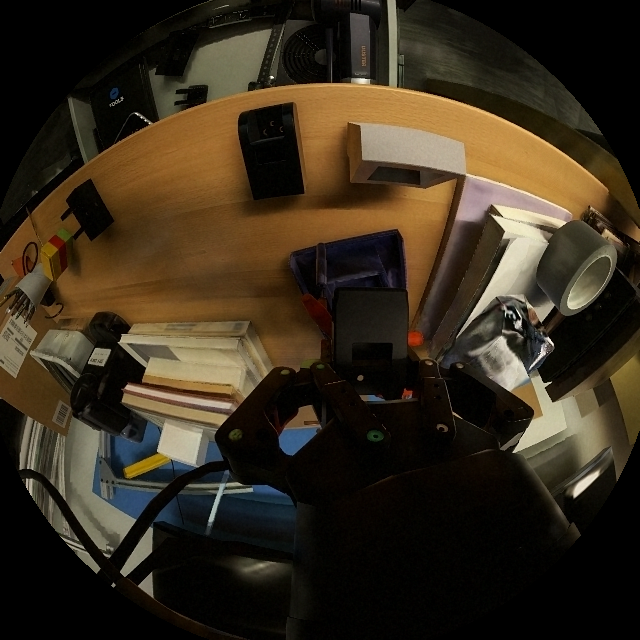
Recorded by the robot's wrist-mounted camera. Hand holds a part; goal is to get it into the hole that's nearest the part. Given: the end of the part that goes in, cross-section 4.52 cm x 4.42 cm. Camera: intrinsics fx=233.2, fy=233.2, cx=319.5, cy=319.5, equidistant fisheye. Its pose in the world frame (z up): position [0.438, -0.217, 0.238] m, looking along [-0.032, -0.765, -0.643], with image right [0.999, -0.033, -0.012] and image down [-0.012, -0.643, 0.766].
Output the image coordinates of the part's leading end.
(366, 289)
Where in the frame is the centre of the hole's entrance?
(403, 176)
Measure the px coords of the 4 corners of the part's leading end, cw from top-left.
(335, 286), (408, 287), (388, 292), (332, 291)
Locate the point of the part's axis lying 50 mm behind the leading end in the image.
(365, 363)
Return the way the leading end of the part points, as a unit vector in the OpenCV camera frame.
[0.00, -1.00, -0.04]
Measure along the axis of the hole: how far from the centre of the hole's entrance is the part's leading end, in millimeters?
81.9 mm
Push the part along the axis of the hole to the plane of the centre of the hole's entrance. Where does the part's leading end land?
(366, 166)
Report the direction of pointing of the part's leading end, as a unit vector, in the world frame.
[0.02, 0.68, -0.74]
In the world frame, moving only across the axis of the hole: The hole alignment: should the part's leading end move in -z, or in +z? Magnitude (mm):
Unclear from this view: somewhere between 19.0 mm -z and 9.0 mm -z. I'd look again from closer, or from another side.
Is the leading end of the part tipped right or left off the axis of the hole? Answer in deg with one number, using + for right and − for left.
-4
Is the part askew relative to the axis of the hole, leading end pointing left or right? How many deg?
left, 4°
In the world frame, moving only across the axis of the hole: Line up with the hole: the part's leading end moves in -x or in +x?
+x
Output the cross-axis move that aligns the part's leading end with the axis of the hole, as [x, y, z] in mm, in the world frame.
[30.5, -8.6, -16.2]
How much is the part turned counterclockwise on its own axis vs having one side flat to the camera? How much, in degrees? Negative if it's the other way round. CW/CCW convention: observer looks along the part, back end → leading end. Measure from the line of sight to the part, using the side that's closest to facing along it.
-10
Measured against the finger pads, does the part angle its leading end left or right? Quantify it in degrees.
0°
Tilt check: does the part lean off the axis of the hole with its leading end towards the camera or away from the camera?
away
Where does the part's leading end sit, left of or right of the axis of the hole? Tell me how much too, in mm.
left, 24.9 mm
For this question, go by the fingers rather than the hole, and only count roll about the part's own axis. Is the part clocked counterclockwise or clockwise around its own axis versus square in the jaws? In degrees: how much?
counterclockwise, 1°
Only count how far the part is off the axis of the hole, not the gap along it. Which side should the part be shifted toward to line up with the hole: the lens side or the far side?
the far side
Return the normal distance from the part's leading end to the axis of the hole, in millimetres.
35.6 mm
